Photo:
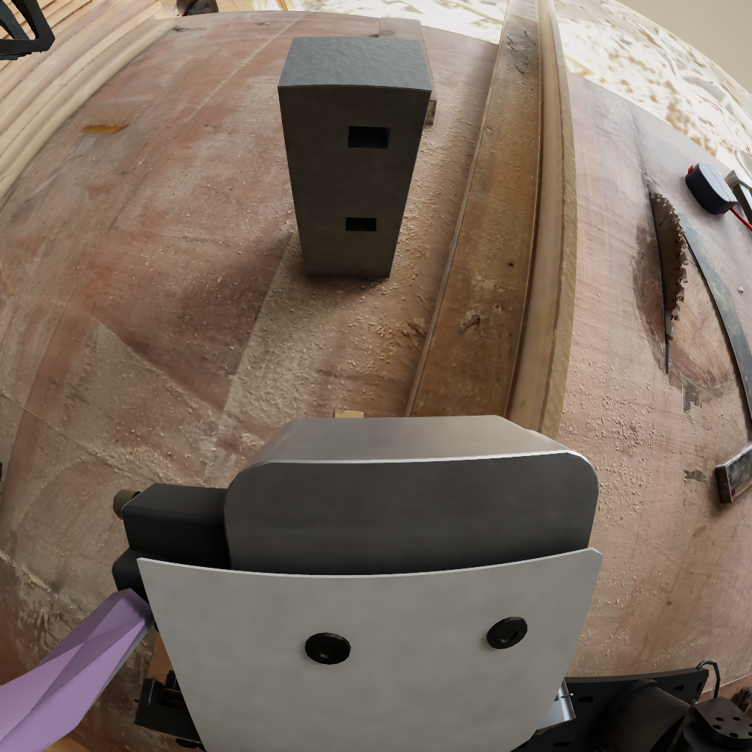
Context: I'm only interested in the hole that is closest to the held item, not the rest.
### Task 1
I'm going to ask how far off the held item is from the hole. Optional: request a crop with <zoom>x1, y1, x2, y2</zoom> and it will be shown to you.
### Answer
<zoom>210, 150, 510, 450</zoom>
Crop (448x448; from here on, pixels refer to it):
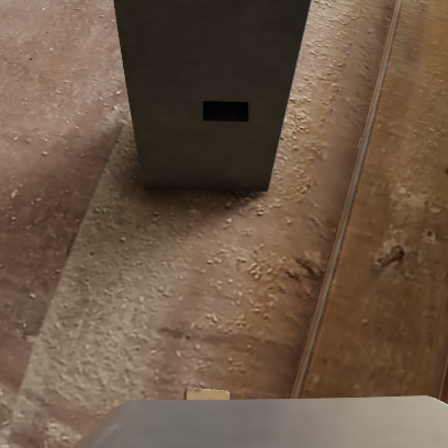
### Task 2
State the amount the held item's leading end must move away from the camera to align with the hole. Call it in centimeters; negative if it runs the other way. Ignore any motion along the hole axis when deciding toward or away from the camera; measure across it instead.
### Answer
1.13
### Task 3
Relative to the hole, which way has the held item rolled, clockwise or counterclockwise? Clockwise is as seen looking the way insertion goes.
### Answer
clockwise
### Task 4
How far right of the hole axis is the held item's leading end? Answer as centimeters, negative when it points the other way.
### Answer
-0.68
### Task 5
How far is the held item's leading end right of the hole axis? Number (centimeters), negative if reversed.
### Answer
-0.68
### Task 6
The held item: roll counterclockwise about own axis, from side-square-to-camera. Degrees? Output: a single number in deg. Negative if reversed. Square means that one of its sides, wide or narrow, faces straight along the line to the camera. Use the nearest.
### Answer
-6
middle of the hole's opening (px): (226, 111)
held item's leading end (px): (205, 390)
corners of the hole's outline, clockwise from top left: (203, 101), (251, 102), (248, 121), (202, 120)
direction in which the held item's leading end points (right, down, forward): [-0.02, -0.96, 0.28]
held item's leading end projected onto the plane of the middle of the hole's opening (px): (208, 92)
